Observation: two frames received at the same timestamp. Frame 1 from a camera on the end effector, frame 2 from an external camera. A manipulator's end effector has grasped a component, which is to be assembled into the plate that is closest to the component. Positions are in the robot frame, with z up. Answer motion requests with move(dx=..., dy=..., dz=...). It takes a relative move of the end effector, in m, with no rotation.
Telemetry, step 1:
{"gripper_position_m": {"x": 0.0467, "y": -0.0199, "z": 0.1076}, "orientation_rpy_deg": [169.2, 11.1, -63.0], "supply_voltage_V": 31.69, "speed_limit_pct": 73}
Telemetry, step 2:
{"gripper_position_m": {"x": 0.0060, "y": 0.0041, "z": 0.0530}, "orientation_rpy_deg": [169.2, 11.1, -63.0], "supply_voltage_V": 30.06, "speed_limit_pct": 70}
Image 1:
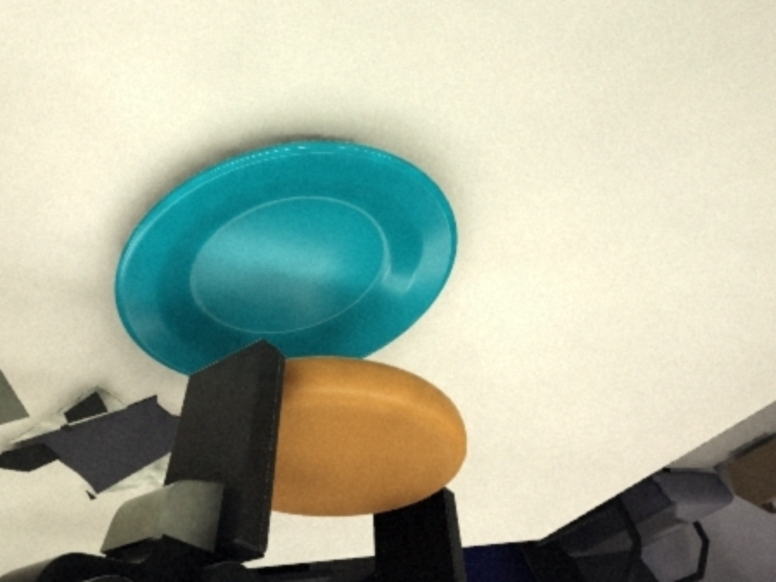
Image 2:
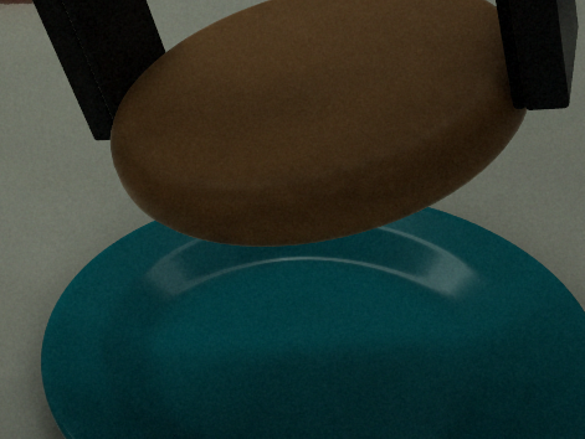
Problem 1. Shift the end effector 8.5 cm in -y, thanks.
move(dx=0.0000, dy=-0.0850, dz=0.0000)
